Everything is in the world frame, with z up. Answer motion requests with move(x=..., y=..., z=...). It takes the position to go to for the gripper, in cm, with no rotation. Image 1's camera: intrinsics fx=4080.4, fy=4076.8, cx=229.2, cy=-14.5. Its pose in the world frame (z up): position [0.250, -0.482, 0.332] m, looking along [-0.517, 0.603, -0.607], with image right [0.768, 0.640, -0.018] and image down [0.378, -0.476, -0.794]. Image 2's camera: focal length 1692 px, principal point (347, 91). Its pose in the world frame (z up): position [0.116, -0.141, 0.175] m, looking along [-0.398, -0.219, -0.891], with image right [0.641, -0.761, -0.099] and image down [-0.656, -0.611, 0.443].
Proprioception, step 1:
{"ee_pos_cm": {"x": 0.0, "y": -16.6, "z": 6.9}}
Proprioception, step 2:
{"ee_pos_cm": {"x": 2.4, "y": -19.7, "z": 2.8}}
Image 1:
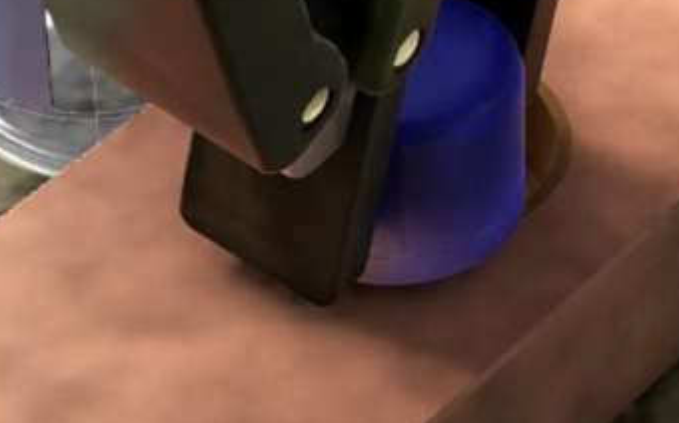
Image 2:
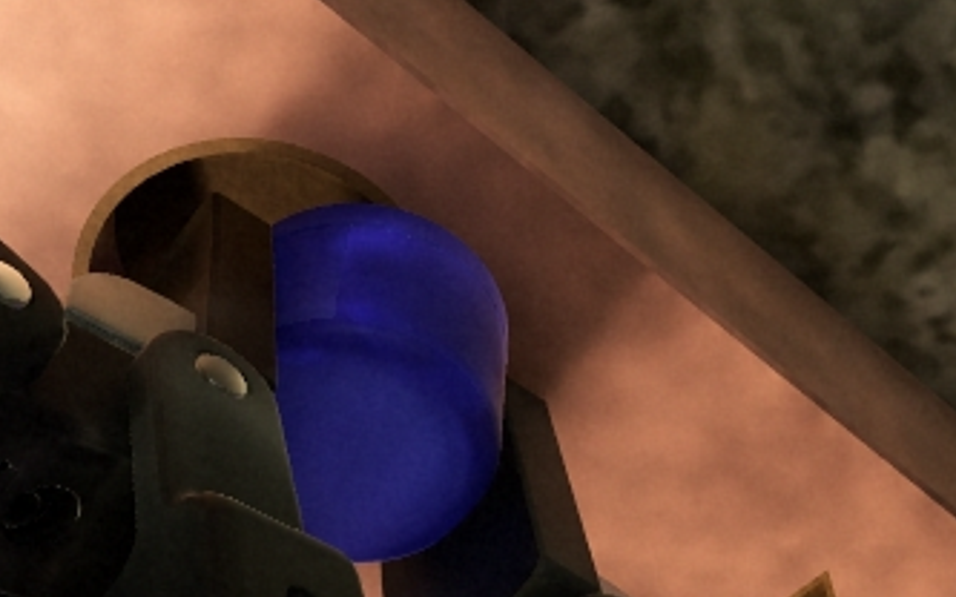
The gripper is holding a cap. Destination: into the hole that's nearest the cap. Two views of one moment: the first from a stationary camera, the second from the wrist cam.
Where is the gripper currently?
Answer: {"x": 2.4, "y": -19.7, "z": 2.8}
